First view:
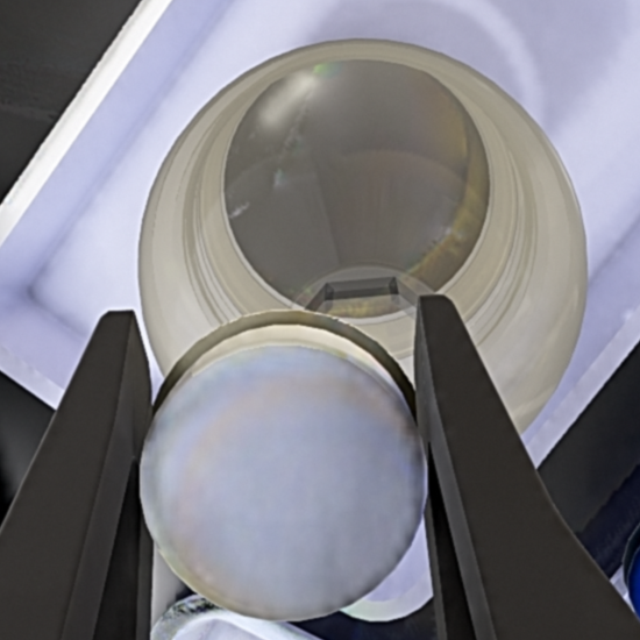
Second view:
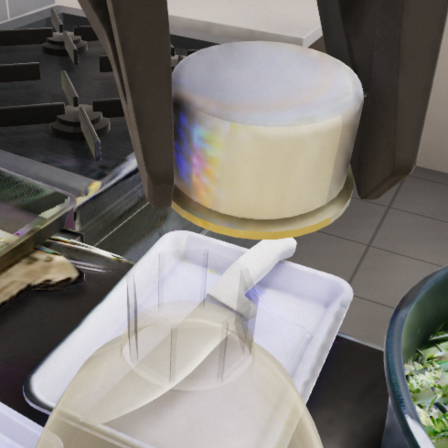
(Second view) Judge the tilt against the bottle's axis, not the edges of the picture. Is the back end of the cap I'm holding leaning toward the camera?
Yes.
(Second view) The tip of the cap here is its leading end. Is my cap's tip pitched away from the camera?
Yes.
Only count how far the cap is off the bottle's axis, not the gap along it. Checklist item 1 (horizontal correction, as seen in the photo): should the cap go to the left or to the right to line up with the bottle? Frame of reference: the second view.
Left
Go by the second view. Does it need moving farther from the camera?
No.
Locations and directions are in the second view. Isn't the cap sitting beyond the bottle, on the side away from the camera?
Yes
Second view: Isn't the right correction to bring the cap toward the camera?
Yes
